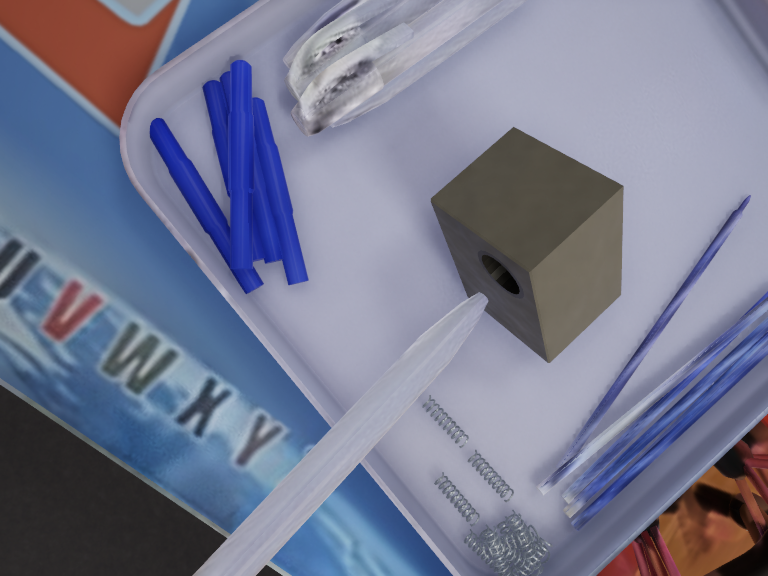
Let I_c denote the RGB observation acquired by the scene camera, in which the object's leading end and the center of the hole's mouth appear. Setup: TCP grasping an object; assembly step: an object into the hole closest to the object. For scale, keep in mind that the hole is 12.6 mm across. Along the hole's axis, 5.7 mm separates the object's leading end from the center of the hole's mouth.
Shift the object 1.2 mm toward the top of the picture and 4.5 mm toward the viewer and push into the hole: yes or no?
No. Swing the object's rear end 4 degrees toward the top of the picture and 5 degrees away from the viewer, pivoting on its leading end. Then make that move, and guide it straight in.
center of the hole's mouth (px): [500, 274]
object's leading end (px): [483, 296]
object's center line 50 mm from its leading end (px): [341, 449]
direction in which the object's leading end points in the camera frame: [0.69, -0.69, 0.23]
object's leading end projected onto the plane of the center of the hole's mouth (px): [499, 281]
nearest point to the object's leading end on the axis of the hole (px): [483, 290]
